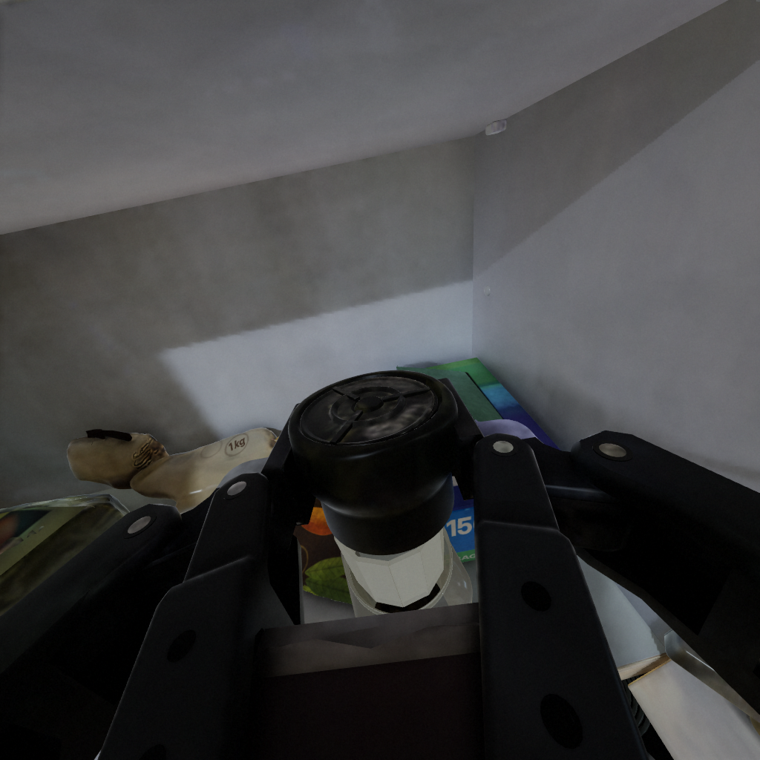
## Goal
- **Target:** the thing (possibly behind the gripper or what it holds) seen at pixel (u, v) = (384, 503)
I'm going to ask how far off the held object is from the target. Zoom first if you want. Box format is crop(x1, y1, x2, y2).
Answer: crop(220, 300, 520, 600)
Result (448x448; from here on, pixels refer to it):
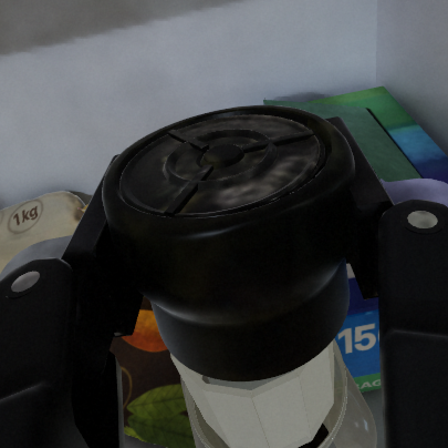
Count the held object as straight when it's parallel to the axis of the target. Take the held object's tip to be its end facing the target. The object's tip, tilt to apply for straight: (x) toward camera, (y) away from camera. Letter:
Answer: y
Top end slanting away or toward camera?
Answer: away
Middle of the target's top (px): (244, 304)
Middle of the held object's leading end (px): (251, 290)
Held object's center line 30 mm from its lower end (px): (228, 188)
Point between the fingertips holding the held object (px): (233, 166)
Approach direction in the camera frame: [0.18, 0.82, 0.54]
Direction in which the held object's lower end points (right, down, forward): [0.18, 0.91, 0.38]
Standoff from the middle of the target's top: 4.3 mm
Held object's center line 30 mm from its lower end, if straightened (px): (227, 205)
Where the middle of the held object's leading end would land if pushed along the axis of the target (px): (254, 300)
